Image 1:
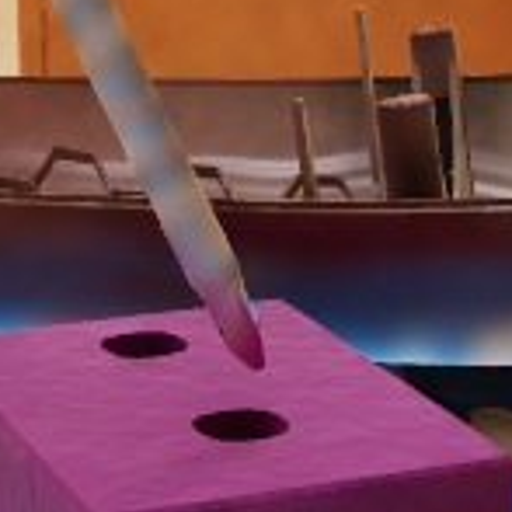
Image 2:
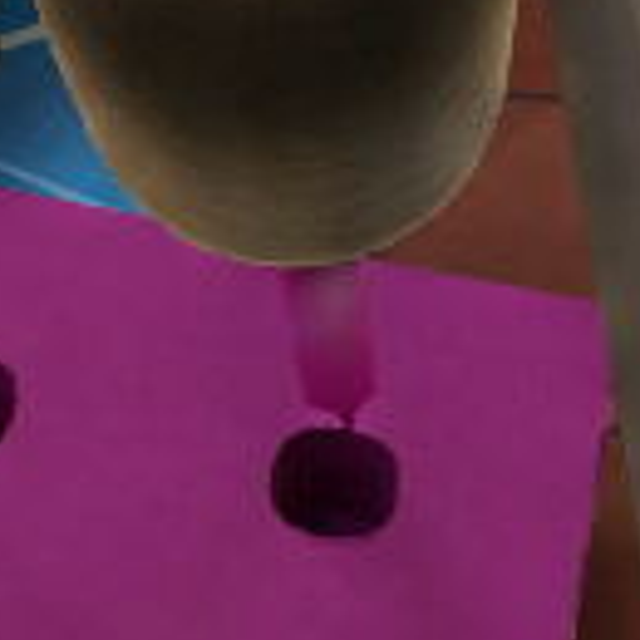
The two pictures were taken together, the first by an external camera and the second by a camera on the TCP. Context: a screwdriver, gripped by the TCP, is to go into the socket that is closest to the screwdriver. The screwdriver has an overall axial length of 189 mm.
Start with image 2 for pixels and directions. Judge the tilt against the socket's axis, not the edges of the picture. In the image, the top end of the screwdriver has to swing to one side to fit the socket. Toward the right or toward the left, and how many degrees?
Toward the right, 2.3°
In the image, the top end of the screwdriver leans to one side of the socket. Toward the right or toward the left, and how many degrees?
Toward the left, 2.3°
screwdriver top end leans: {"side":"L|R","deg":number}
{"side":"L","deg":2.3}
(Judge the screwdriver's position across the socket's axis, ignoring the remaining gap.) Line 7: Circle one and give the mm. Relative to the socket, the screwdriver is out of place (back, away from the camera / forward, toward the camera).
Back, away from the camera, 1.9 mm
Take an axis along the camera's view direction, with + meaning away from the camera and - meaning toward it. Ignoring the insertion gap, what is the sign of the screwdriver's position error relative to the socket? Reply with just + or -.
+
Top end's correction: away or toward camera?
away
